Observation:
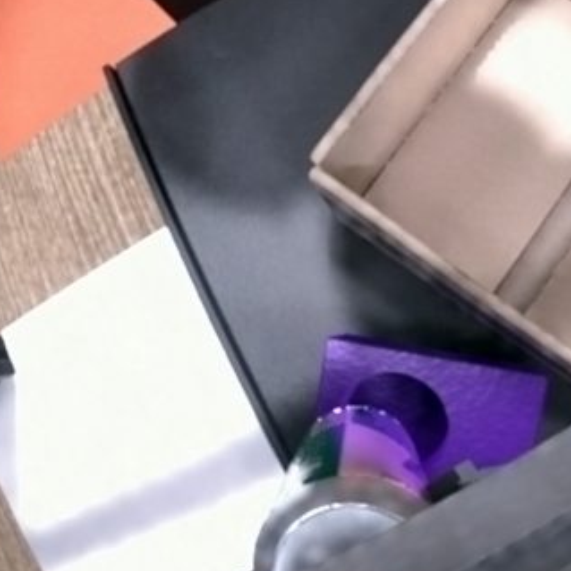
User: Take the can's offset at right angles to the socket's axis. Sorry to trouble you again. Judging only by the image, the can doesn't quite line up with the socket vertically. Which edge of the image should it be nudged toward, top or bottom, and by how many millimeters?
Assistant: Top, 10.9 mm

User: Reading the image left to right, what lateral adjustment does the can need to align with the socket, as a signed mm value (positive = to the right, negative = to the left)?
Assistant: +12.7 mm

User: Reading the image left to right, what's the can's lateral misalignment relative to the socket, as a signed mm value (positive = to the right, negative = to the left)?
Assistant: -12.7 mm

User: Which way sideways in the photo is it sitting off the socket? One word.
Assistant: left

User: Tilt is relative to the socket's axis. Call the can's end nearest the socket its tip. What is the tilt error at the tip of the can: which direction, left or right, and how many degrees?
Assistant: Left, 8°
